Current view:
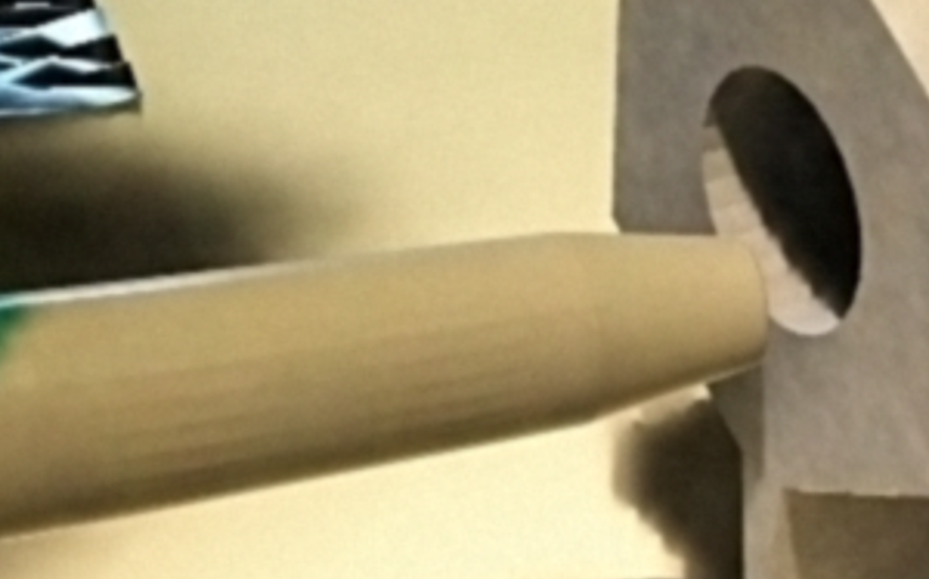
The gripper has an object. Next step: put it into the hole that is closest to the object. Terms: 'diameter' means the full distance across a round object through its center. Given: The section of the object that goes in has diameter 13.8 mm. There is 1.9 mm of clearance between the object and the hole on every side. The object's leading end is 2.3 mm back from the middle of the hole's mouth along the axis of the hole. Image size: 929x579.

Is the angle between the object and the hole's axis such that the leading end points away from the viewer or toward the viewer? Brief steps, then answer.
If it were straight, the object would be seen about 60° from end-on
It's seen about 70° from end-on
Its tail end leans 70 - 60 = 10° away from the viewer, so its leading end points toward the viewer
So: Toward

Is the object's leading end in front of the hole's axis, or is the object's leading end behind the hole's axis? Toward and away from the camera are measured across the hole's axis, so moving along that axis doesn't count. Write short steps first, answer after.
Leading end at [747, 301], hole at [779, 201]
Gap along the axis ≈ 2.3 mm
Pushed straight in, it lands at [776, 291]
Its miss has a component of 29.6 px away from the viewer
Scale that way ≈ 7.99 px/mm
Offset = 29.6 / 7.99 = 3.7 mm
So: Behind

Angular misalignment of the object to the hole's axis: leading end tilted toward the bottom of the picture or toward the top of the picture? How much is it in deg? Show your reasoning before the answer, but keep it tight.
Leading end at [747, 301]
30 mm back along its center line: [283, 374]
If it were straight, that would be at [325, 437]
The difference has a component of 72.8 px toward the top of the picture
At about 16.8 px/mm, that's 72.8 / 16.8 = 4.3 mm
Its tail end leans asin(4.3 / 30) = 8° that way, so its leading end points toward the bottom of the picture
So: 8° down

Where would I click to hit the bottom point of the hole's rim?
[821, 334]

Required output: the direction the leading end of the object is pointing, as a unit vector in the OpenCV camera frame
[0.90, -0.15, 0.41]

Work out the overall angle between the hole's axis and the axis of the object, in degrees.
13
